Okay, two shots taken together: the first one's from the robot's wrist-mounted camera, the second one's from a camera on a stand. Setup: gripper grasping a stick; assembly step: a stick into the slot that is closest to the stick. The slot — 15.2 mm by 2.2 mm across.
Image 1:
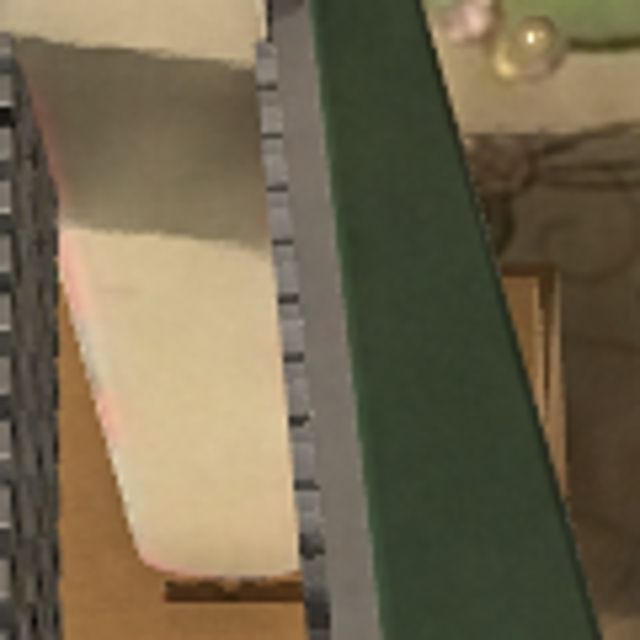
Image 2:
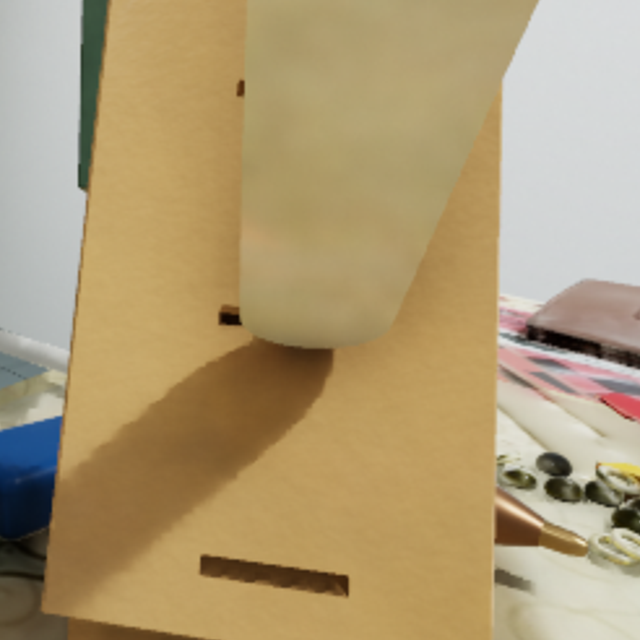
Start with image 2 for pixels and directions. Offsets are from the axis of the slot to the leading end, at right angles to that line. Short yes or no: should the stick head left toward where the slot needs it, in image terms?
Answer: Yes

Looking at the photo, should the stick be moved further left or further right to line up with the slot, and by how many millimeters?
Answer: Further left, 2 mm

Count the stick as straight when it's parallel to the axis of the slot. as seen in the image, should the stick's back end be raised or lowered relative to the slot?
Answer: it should be lowered.

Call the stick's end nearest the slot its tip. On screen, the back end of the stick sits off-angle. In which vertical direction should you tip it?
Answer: Down

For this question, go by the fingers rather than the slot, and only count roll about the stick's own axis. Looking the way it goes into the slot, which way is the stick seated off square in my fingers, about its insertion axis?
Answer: Clockwise

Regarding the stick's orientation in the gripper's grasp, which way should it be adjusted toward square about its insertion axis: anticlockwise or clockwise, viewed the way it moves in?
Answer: Anticlockwise

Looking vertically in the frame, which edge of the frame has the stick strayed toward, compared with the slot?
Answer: The bottom edge

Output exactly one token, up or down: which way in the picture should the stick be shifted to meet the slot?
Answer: up

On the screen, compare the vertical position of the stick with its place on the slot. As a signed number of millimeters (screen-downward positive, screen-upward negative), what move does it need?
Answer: -2 mm

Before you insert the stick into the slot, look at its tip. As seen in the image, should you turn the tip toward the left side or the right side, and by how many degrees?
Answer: The left side, 3 degrees
